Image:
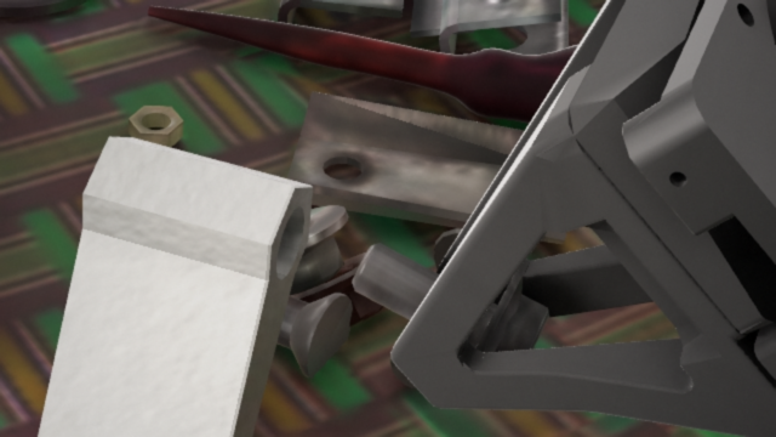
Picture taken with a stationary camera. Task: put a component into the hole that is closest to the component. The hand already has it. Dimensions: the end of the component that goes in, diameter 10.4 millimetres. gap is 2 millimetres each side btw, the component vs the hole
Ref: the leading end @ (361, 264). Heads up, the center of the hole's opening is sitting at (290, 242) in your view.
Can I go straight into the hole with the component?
Not yet. Swing the component's rear end 12° up in the image and 9° toward the camera, pivoting on its leading end. Shift the component 7.2 mm toward the camera. Then push it straight in.
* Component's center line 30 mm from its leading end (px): (501, 338)
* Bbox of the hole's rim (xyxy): [276, 205, 304, 279]
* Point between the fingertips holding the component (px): (436, 337)
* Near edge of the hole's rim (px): (280, 240)
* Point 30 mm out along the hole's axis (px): (441, 284)
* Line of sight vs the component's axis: 86°
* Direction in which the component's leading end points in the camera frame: [-0.88, -0.47, 0.07]
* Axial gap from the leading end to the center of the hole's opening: 12.7 mm
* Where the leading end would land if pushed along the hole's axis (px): (299, 246)
